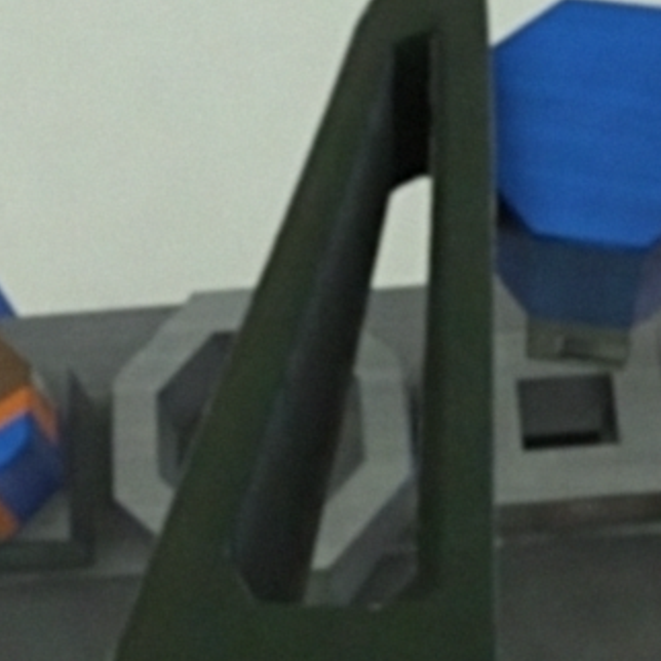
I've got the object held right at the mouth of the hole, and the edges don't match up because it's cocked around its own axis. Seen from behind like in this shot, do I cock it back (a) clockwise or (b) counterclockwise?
b
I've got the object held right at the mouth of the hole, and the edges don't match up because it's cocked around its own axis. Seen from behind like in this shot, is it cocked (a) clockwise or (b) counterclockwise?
a
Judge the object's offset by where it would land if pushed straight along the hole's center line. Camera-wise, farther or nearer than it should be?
Farther
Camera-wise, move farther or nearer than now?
Nearer
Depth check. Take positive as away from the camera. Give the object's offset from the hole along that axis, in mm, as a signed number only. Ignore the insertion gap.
+1
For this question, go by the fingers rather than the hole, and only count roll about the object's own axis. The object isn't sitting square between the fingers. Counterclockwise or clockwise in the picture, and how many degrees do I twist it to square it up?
Counterclockwise, 7°
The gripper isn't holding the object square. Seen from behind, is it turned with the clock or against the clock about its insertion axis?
It's turned with the clock.
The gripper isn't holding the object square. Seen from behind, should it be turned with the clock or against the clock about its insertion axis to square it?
It should be turned against the clock.
